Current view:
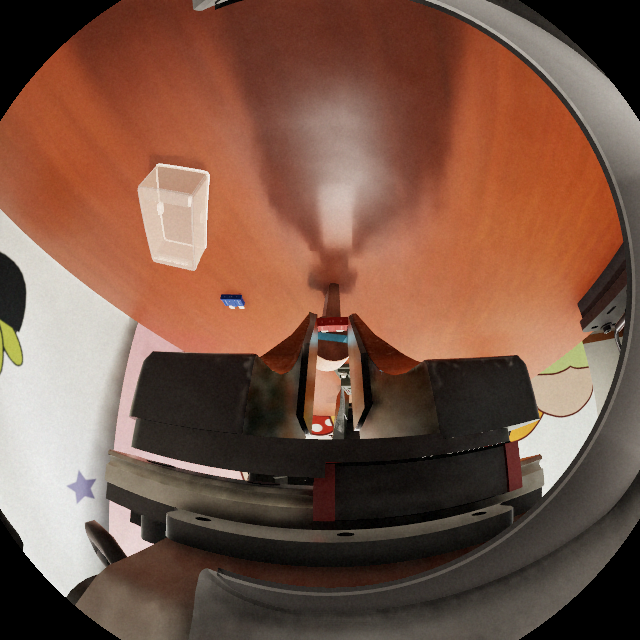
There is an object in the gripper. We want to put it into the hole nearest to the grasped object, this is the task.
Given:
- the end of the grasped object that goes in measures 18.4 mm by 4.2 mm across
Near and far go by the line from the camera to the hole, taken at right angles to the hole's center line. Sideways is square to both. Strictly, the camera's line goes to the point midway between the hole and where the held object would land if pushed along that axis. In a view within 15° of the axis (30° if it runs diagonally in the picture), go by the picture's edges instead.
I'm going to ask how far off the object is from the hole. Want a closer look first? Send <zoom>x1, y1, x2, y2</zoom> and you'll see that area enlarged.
<zoom>290, 280, 390, 380</zoom>
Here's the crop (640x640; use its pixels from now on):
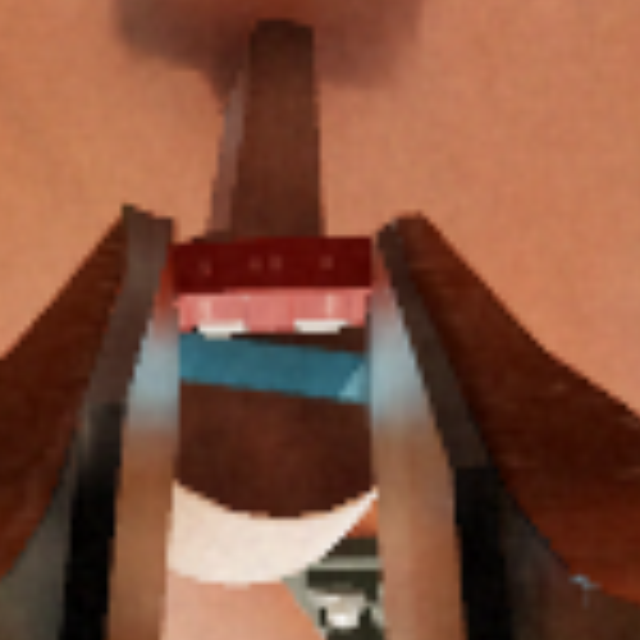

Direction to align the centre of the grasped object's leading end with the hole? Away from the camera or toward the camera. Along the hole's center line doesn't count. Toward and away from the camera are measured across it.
Toward

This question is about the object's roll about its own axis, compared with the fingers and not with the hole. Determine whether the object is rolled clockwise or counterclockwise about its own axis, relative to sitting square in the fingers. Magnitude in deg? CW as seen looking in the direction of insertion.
Counterclockwise, 1 degree

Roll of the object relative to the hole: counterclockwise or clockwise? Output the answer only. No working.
Counterclockwise

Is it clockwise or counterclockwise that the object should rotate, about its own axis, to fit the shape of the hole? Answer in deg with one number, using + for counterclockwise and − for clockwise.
-5

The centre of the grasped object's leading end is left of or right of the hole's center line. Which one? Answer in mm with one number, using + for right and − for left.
-2

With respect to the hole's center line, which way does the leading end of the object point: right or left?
Right

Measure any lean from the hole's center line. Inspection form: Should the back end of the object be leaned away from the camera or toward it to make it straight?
The back end should be leaned 13° away from the camera.

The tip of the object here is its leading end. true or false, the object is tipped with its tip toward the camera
false

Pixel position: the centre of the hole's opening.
(271, 367)

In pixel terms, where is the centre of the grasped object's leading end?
(270, 329)

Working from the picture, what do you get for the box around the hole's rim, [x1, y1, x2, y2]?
[176, 332, 362, 400]

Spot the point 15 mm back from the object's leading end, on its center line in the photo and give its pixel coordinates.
(267, 281)

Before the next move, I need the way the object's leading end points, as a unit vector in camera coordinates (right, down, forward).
[0.07, 0.34, 0.94]

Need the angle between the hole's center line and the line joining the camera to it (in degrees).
27 degrees

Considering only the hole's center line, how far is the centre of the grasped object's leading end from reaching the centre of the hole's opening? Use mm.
2 mm

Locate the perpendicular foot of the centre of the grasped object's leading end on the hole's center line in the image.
(274, 360)

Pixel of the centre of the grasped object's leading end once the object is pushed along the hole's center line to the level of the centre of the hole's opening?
(267, 335)

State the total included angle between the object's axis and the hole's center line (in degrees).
16 degrees
